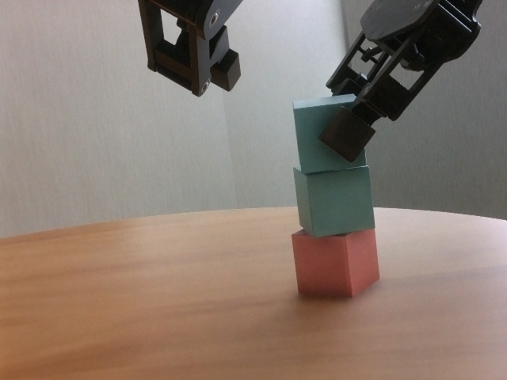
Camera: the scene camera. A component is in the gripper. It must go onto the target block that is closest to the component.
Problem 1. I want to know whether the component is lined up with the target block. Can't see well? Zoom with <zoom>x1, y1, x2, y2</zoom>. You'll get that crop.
<zoom>250, 50, 410, 210</zoom>
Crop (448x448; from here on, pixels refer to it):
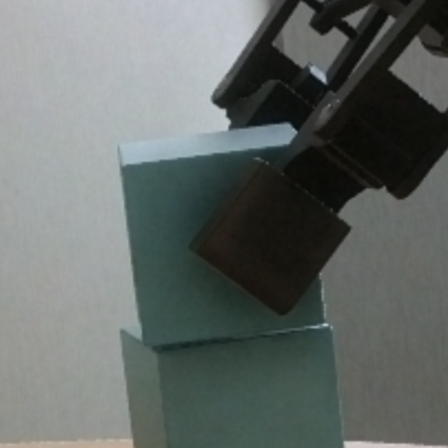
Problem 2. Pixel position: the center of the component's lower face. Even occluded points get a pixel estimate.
(228, 319)
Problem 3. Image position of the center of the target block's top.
(222, 326)
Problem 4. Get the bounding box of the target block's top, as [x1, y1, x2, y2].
[117, 302, 334, 352]
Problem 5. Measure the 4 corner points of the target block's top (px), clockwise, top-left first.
(117, 328), (283, 302), (334, 324), (156, 352)
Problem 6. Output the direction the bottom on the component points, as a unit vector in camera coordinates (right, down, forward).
[0.13, 0.97, 0.21]
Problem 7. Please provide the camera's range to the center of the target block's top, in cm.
41.5 cm
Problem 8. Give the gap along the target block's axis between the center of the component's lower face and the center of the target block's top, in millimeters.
2 mm
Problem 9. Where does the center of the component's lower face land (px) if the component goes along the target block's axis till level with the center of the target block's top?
(229, 329)
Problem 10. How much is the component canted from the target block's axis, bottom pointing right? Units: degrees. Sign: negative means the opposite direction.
0
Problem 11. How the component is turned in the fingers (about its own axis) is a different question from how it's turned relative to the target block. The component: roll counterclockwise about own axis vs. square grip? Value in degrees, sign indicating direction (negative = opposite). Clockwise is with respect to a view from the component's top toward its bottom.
-10
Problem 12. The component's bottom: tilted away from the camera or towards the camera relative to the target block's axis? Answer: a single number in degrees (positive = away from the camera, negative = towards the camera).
2
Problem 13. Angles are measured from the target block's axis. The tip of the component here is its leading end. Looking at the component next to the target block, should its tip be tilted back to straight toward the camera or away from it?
Its tip should be tilted back toward the camera.
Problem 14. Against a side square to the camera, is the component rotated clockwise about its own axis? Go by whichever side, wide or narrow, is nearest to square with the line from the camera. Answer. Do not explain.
No
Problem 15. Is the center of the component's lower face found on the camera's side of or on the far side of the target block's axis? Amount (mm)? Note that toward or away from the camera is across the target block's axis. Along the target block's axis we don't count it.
Can't tell exactly from this view: somewhere between 10 mm to the camera's side and 0 mm. I'd look again from closer, or from another side.
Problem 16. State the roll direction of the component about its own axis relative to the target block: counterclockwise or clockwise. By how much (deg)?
Clockwise, 11°
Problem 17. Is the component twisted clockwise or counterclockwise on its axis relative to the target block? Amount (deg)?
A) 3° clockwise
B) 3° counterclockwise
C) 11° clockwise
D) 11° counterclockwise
C
